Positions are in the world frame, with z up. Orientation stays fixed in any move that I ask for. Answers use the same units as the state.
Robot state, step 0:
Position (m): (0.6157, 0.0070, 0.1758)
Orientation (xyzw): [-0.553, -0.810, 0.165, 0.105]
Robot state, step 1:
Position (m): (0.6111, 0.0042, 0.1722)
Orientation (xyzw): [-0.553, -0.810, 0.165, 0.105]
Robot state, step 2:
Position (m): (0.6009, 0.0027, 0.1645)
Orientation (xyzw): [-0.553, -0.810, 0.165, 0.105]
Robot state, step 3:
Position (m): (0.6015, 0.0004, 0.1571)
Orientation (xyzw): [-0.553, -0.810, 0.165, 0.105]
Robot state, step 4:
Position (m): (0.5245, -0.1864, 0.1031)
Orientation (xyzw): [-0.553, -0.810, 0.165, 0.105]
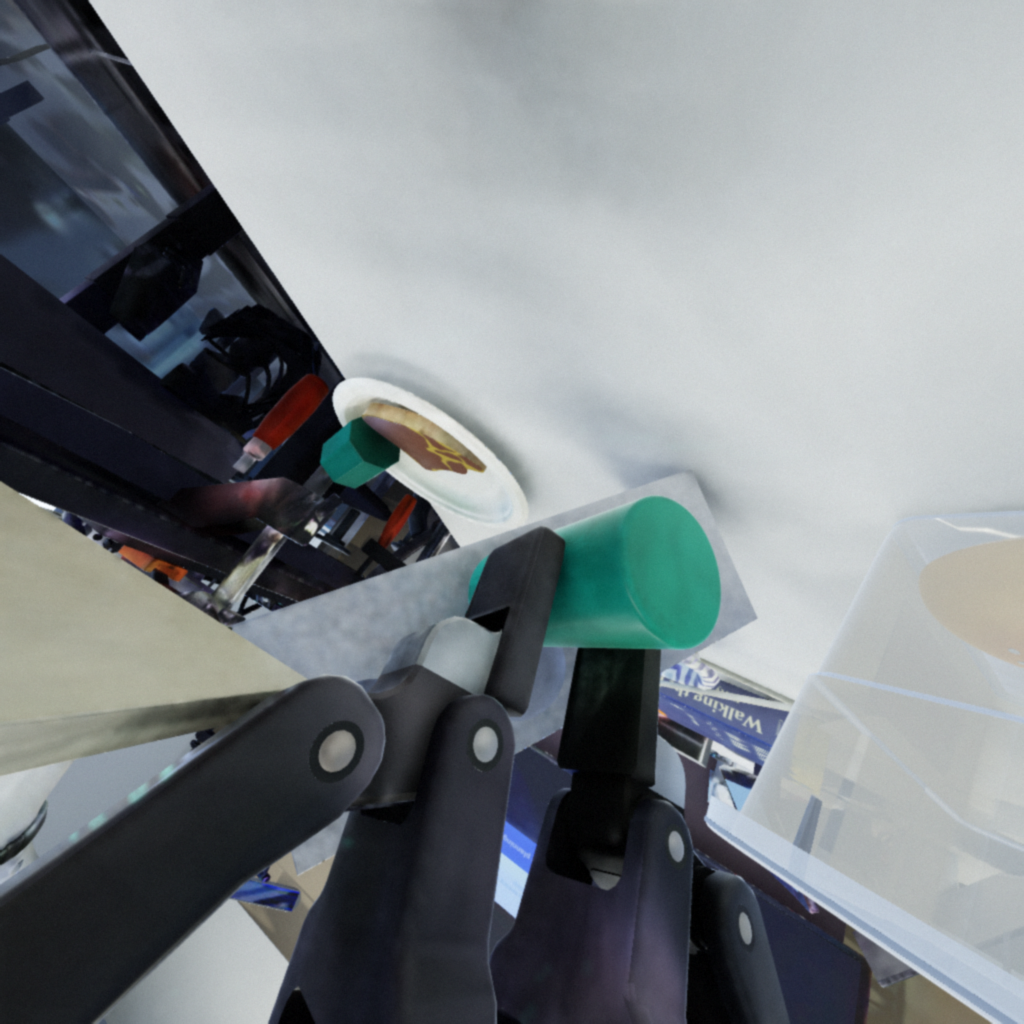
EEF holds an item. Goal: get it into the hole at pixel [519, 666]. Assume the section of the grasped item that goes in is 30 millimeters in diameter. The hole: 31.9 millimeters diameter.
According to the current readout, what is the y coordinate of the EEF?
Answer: -0.1864

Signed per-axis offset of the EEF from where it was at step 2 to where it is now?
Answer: (-0.0764, -0.1891, -0.0614)

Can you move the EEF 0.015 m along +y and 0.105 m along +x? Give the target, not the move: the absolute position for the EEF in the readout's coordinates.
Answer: (0.6295, -0.1714, 0.1031)
